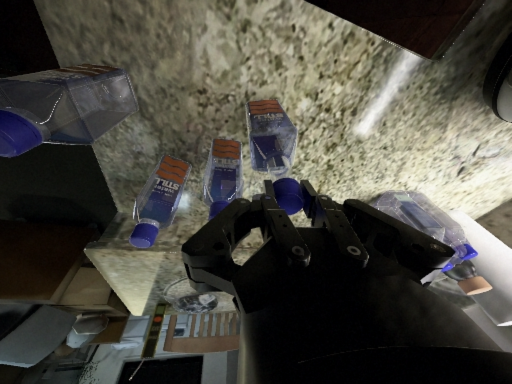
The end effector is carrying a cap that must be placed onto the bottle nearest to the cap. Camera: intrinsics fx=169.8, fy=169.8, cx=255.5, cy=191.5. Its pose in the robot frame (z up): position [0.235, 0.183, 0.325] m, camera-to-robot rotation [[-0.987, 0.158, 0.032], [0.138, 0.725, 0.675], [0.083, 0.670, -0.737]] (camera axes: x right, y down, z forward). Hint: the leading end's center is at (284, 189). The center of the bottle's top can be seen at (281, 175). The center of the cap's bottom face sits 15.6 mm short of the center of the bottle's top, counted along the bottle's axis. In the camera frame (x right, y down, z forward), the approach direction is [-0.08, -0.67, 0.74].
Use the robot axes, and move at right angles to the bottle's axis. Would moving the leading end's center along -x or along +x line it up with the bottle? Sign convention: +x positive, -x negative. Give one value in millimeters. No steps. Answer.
0.4
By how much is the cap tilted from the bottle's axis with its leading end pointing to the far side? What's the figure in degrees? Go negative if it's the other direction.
0.0
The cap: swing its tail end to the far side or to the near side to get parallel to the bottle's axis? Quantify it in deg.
0.0 deg
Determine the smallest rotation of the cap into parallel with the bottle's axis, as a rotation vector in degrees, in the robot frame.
[1, -5, 0]
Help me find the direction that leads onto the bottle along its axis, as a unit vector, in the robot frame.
[0.00, 0.00, -1.00]
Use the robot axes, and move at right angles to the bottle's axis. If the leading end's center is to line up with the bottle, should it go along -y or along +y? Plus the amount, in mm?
-y, 6.7 mm
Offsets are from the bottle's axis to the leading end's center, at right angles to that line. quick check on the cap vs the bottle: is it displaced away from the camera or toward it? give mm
away from the camera, 6.7 mm
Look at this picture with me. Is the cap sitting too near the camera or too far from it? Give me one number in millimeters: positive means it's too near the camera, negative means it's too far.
-6.7 mm
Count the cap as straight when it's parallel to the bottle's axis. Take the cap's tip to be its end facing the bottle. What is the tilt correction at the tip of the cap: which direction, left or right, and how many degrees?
Left, 5.0°
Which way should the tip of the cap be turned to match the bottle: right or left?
Left
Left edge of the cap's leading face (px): (269, 193)
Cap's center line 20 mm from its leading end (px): (287, 204)
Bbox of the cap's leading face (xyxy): [269, 177, 300, 200]
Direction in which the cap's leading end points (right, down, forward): [0.00, -0.69, 0.72]
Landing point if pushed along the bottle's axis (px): (281, 180)
